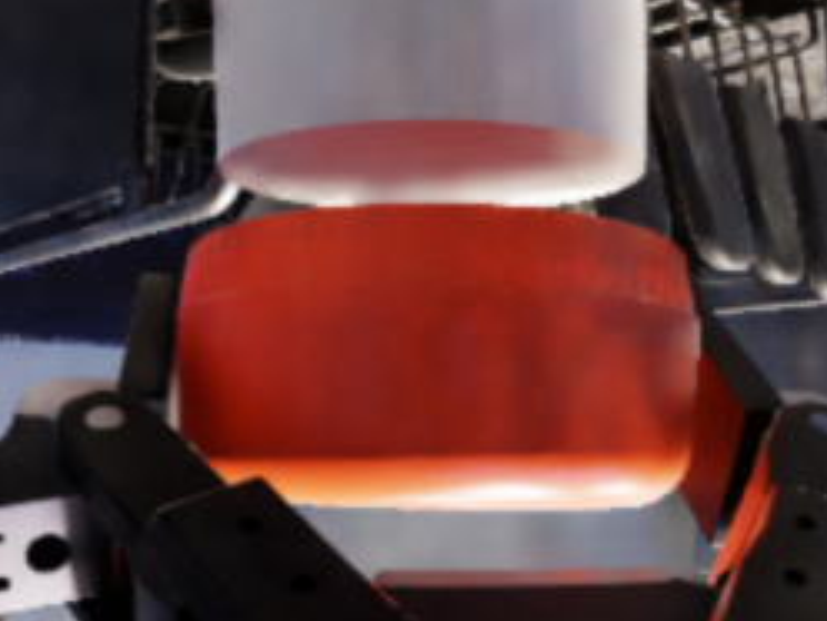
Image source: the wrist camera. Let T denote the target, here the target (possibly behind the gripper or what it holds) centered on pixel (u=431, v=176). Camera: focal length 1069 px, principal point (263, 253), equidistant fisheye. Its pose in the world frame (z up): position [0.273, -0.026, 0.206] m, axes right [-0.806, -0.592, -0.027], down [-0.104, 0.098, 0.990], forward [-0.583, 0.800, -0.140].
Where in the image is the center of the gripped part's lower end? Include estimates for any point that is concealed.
(436, 265)
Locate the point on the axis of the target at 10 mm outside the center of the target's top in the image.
(431, 239)
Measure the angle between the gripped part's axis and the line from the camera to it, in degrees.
78.4°
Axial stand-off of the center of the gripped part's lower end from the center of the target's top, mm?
15.2 mm
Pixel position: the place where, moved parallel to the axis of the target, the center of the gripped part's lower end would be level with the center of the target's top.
(436, 162)
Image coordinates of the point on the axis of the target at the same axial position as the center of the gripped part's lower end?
(431, 273)
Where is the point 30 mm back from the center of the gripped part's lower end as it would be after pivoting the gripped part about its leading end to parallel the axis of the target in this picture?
(433, 473)
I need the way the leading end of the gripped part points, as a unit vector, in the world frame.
[-0.05, 0.05, -1.00]
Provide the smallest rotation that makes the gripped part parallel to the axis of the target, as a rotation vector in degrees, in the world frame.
[-3, -3, 0]
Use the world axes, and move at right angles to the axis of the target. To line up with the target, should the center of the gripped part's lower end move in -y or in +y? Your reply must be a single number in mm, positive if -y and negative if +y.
-7.0
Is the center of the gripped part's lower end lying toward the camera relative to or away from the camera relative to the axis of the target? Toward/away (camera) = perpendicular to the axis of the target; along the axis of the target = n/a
toward
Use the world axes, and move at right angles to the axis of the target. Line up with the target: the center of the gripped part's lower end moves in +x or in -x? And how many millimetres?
-x, 5.9 mm
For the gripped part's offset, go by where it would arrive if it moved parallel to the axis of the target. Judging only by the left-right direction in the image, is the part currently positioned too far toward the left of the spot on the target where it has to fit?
No
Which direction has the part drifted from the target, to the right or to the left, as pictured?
It has drifted to the right.
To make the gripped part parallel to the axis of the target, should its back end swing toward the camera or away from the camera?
away
